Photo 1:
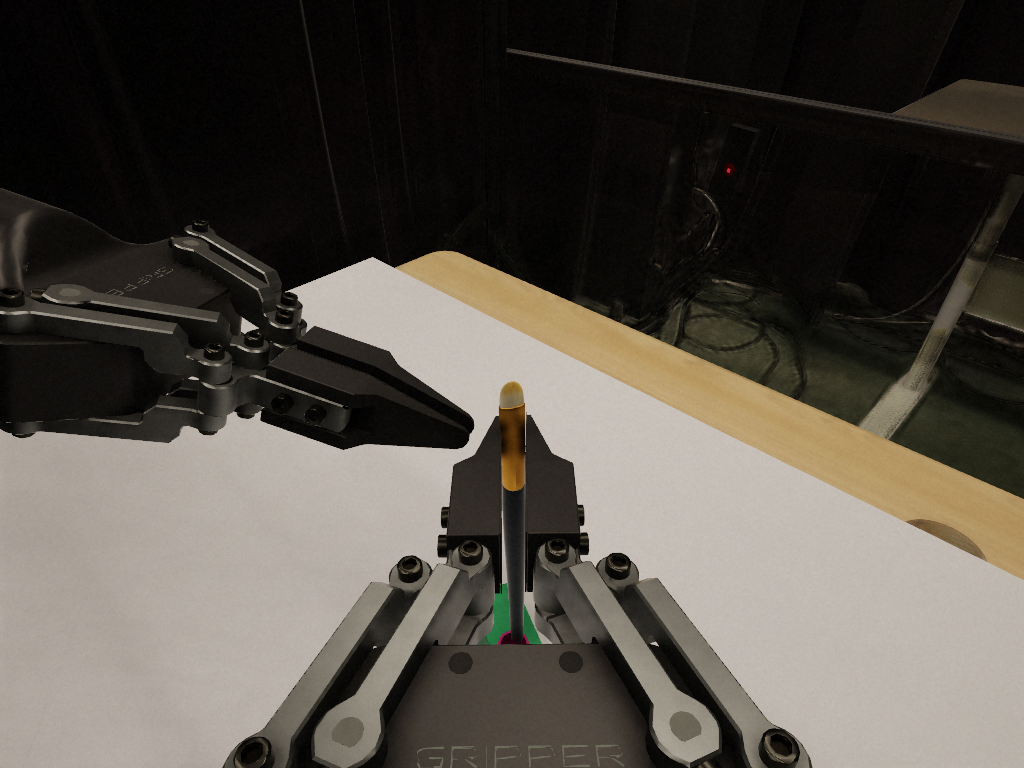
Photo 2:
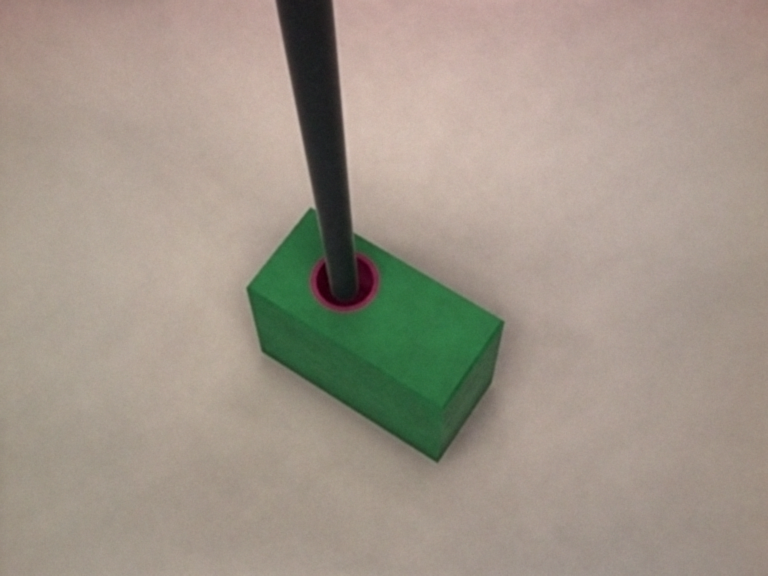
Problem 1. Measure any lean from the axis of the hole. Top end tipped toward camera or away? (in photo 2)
away

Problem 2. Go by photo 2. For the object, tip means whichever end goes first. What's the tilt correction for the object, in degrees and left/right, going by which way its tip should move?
1.9° left

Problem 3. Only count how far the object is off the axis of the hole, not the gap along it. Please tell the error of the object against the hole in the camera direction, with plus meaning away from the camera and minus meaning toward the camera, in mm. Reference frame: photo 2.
-2.9 mm

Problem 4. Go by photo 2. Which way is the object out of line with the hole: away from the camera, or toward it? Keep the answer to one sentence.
It is out of line toward the camera.
